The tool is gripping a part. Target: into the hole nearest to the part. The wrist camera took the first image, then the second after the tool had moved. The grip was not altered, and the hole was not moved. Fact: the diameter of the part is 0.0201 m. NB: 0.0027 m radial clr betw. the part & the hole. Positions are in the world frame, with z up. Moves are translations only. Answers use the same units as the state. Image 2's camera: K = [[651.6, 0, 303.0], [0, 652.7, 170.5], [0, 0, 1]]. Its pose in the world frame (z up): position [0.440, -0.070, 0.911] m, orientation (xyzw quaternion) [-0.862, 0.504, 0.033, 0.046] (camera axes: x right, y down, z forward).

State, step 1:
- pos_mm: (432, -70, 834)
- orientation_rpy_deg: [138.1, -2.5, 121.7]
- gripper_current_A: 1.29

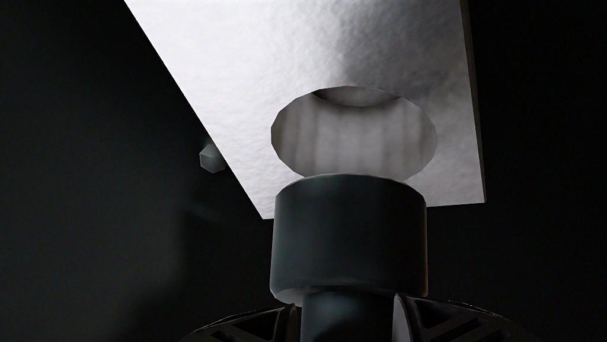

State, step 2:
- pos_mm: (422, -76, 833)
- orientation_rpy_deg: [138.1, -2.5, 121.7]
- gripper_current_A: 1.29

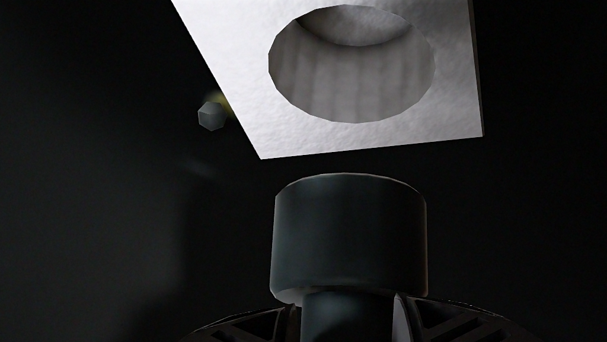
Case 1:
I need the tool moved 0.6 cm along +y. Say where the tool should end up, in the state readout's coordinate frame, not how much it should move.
(422, -70, 833)
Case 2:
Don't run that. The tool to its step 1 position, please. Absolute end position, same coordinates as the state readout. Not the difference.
(432, -70, 834)
